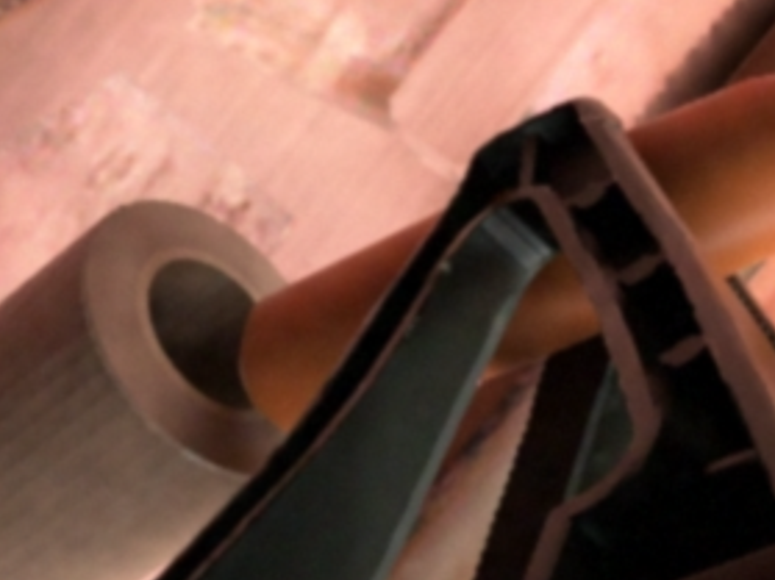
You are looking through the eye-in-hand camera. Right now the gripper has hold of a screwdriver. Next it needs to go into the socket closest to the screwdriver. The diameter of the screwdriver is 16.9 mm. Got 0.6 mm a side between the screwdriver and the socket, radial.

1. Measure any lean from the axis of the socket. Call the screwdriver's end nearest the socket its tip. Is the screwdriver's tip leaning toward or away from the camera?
It's leaning away from the camera.
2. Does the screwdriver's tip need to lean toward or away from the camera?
It needs to lean toward the camera.
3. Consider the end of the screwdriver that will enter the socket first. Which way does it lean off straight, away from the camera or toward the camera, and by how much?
Away from the camera, 4.3°
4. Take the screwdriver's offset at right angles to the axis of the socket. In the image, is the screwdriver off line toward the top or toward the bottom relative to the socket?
Toward the bottom
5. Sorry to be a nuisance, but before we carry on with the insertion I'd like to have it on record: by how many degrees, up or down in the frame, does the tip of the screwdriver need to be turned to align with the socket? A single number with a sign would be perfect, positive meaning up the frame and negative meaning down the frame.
-9.9°
